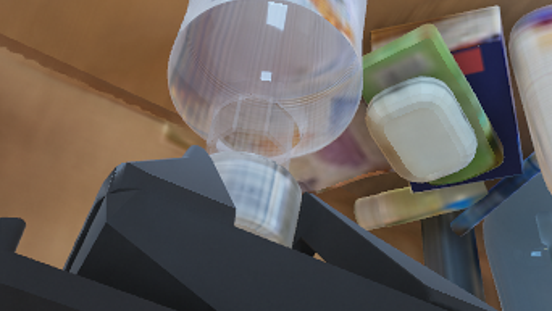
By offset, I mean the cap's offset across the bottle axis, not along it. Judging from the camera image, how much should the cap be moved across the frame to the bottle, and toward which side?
0.7 mm toward the left
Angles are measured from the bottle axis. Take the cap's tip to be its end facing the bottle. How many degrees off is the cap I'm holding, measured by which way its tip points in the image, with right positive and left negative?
2°
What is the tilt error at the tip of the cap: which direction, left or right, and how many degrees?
Right, 2°
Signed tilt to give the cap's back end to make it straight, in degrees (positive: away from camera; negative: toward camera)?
-13°
